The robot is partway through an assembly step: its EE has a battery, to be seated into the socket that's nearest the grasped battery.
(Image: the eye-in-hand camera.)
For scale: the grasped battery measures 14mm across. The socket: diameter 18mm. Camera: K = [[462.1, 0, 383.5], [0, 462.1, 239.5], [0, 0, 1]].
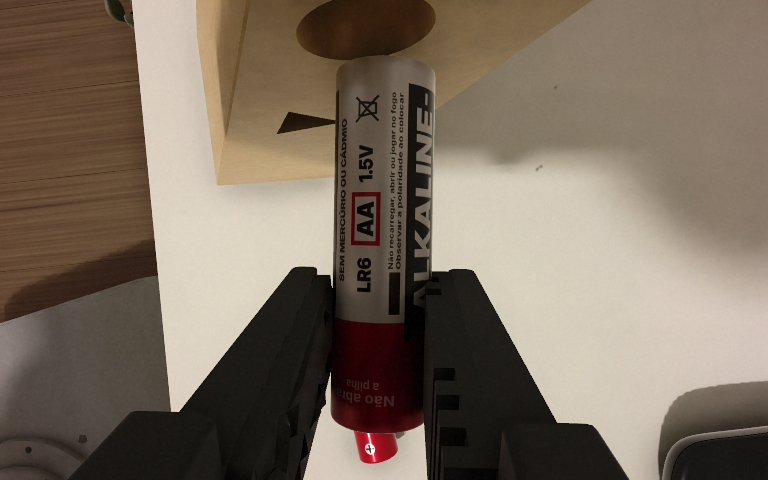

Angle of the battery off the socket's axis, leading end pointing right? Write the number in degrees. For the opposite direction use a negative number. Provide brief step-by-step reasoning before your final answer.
Leading end at (385, 71)
50 mm back along its center line: (379, 422)
If it were straight, that would be at (434, 421)
The difference has a component of 54.6 px left
At about 7.05 px/mm, that's 54.6 / 7.05 = 7.7 mm
Its tail end leans asin(7.7 / 50) = 9° that way, so its leading end points right
=> 9
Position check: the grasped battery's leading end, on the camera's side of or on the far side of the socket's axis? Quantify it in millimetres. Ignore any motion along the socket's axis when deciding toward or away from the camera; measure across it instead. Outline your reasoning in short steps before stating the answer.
Leading end at (385, 71), socket at (366, 30)
Gap along the axis ≈ 3.2 mm
Pushed straight in, it lands at (382, 48)
Its miss has a component of 20.4 px away from the camera
Scale that way ≈ 3.28 px/mm
Offset = 20.4 / 3.28 = 6.2 mm
=> far side, 6.2 mm
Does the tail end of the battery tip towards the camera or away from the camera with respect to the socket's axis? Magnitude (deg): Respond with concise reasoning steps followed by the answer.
If it were straight, the battery would be seen about 69° from end-on
It's seen about 70° from end-on
Its tail end leans 70 - 69 = 1° away from the camera, so its leading end points towards the camera
=> away, 1°
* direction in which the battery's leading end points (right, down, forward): [0.02, -1.00, -0.01]
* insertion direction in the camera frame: [-0.14, -0.99, 0.01]
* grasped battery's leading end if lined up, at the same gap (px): (369, 55)
